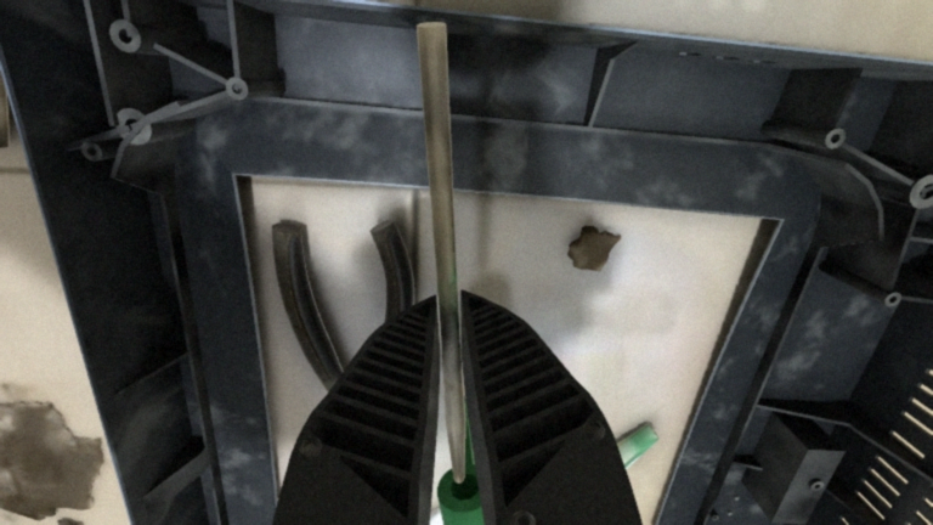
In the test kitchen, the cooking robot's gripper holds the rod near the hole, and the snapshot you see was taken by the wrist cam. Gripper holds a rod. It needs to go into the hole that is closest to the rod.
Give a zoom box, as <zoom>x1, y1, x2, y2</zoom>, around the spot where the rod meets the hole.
<zoom>370, 345, 550, 525</zoom>
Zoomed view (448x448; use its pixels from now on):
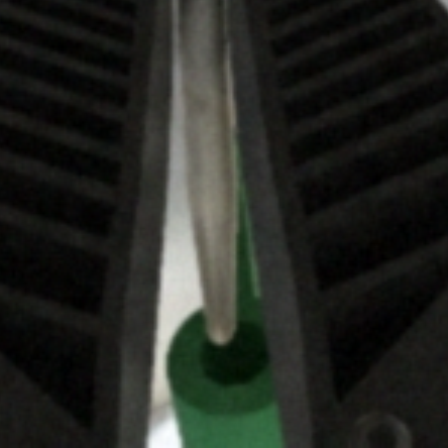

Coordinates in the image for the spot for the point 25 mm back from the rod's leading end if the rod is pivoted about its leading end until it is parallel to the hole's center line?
(197,199)

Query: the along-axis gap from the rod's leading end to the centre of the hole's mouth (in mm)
9.2

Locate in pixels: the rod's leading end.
(220,330)

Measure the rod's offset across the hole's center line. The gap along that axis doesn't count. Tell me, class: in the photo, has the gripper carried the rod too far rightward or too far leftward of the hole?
It has carried it too far leftward.

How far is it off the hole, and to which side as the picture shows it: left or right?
1.6 mm to the left

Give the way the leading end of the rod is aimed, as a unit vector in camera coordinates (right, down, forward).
[0.02, 0.80, 0.60]

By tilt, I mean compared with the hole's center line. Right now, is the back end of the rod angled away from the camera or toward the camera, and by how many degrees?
Toward the camera, 15 degrees

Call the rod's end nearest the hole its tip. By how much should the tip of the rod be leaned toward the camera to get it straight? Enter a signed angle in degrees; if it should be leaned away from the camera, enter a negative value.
15°

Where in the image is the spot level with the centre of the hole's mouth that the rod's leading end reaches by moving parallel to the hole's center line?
(228,374)

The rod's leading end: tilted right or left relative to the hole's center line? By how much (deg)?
3° left

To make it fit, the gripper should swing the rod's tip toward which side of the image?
Right

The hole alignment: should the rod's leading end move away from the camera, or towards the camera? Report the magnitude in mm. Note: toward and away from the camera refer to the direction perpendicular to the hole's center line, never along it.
3.6 mm away

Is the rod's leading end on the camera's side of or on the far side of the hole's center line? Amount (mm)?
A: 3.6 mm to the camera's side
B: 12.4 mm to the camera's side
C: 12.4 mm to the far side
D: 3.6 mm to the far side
A

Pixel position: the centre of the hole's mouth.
(235,352)

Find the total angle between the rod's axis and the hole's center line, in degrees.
15
